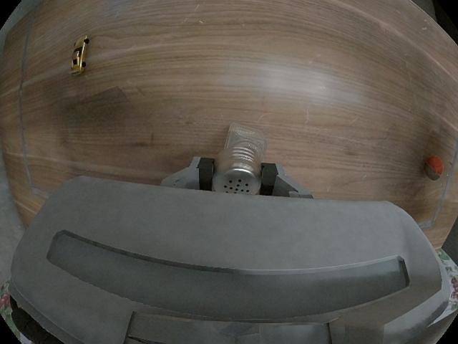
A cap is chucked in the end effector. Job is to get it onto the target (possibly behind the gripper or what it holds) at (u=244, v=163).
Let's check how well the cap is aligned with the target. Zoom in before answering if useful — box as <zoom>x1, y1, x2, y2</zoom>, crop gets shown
<zoom>180, 120, 290, 230</zoom>
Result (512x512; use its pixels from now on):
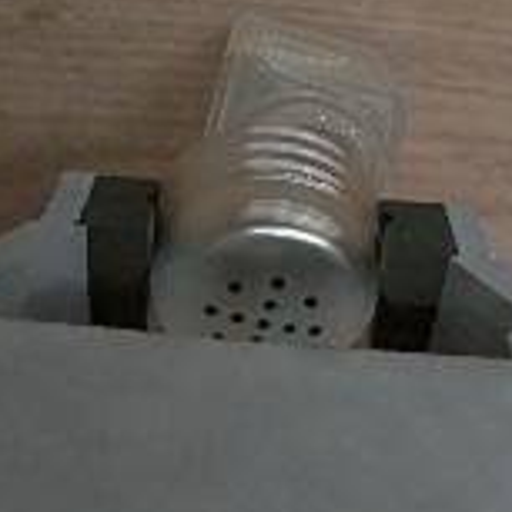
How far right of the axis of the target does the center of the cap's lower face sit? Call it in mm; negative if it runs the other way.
-5.4
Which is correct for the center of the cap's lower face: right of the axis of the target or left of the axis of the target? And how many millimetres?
left, 5.4 mm
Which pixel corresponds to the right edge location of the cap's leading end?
[376, 214]
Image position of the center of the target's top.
[301, 201]
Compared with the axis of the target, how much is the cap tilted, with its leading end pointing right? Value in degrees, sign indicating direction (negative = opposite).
1
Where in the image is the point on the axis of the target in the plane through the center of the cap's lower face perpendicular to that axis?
[303, 219]
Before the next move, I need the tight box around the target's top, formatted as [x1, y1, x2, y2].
[207, 109, 394, 288]
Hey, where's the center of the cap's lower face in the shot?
[267, 215]
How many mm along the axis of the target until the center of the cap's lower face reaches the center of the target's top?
9.3 mm
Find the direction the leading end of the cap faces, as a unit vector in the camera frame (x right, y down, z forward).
[0.06, -0.66, 0.75]
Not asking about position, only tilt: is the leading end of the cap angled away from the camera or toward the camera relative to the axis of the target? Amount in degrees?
toward, 22 degrees
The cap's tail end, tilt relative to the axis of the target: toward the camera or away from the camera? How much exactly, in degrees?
away, 22 degrees
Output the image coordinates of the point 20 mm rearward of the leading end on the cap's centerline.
[263, 310]
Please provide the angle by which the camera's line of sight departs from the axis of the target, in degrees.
17 degrees
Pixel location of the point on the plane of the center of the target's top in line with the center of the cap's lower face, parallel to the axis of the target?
[267, 197]
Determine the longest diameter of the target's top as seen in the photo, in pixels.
187 px
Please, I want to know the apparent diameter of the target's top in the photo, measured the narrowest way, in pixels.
178 px
